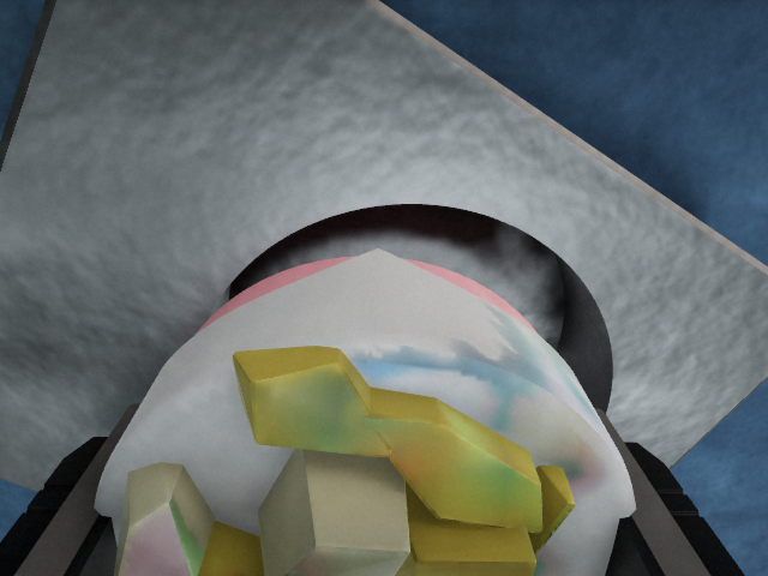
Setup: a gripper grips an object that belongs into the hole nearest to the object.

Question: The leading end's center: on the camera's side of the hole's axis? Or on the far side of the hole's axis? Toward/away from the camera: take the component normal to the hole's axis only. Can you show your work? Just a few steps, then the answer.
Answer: Leading end at (368, 430), hole at (404, 403)
Gap along the axis ≈ 0.9 mm
Pushed straight in, it lands at (368, 427)
Its miss has a component of 22.3 px away from the camera
Scale that way ≈ 4.58 px/mm
Offset = 22.3 / 4.58 = 4.9 mm
Final answer: Far side

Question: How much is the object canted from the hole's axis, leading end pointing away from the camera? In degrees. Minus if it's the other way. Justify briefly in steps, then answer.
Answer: If it were straight, the object would be seen about 40° from end-on
It's seen about 40° from end-on
Its back end leans 40 - 40 = 0°
Final answer: 0

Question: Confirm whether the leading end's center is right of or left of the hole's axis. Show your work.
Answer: Leading end at (368, 430), hole at (404, 403)
Gap along the axis ≈ 0.9 mm
Pushed straight in, it lands at (368, 427)
Its miss has a component of 37.8 px left
Scale that way ≈ 5.73 px/mm
Offset = 37.8 / 5.73 = 6.6 mm
Final answer: Left
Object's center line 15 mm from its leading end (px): (368, 496)
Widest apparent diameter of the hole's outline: 419 px
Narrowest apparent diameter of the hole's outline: 341 px
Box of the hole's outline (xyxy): [195, 203, 612, 547]
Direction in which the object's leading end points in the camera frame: [-0.02, -0.43, 0.90]
